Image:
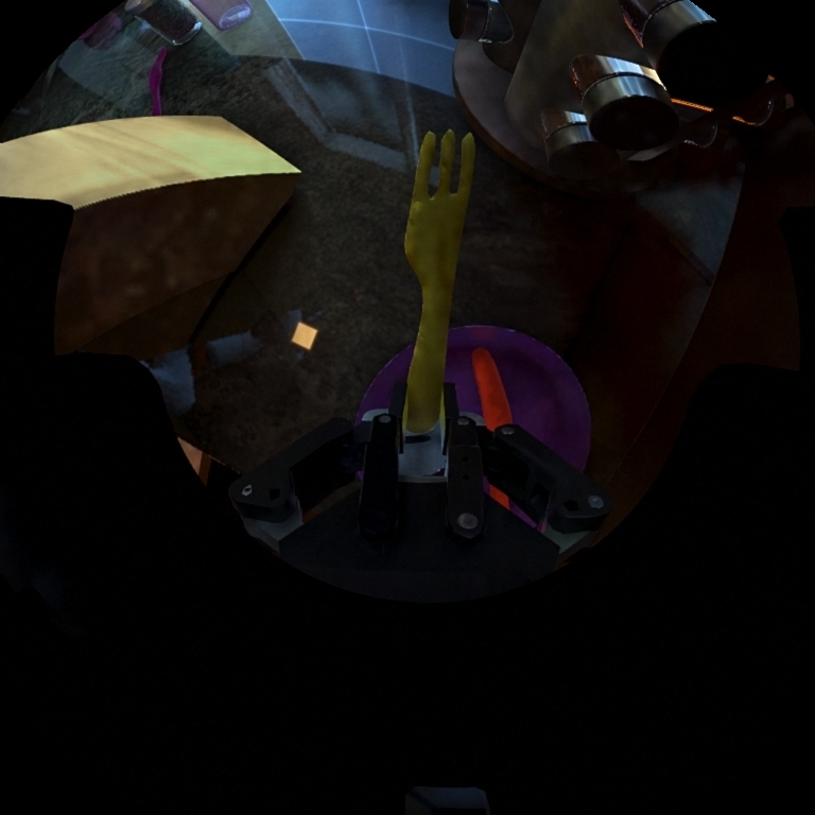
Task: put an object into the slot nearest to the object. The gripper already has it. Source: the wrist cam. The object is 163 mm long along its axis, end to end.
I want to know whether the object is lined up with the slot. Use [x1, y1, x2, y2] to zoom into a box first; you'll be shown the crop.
[330, 320, 500, 490]
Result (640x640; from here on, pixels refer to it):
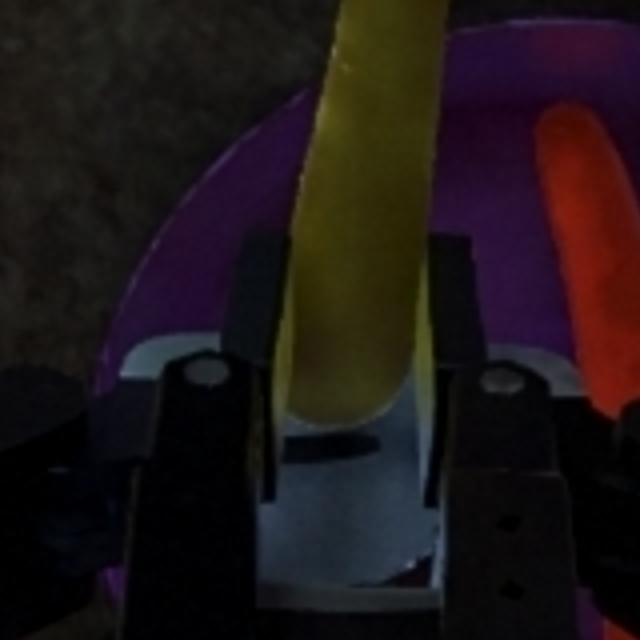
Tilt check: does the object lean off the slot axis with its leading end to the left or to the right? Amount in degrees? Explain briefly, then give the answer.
Leading end at (331, 424)
50 mm back along its center line: (357, 181)
If it were straight, that would be at (317, 179)
The difference has a component of 39.8 px to the right
At about 7.41 px/mm, that's 39.8 / 7.41 = 5.4 mm
Its back end leans asin(5.4 / 50) = 6° that way, so its leading end points to the left
So: 6 degrees left
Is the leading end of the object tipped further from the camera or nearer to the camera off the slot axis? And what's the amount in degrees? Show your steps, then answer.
Leading end at (331, 424)
50 mm back along its center line: (357, 181)
If it were straight, that would be at (317, 179)
The difference has a component of 3.5 px nearer to the camera
At about 4.53 px/mm, that's 3.5 / 4.53 = 0.8 mm
Its back end leans asin(0.8 / 50) = 1° that way, so its leading end points further from the camera
So: 1 degree further
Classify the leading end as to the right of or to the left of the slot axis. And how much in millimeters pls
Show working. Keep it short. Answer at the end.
Leading end at (331, 424), slot at (310, 448)
Gap along the axis ≈ 5.9 mm
Pushed straight in, it lands at (332, 448)
Its miss has a component of 22.6 px to the right
Scale that way ≈ 6.05 px/mm
Offset = 22.6 / 6.05 = 3.7 mm
So: 3.7 mm right
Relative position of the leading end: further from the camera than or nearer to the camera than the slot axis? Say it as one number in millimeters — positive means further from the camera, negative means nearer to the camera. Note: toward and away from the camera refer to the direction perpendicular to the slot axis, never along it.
-0.3
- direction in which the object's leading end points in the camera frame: [-0.05, 0.71, 0.71]
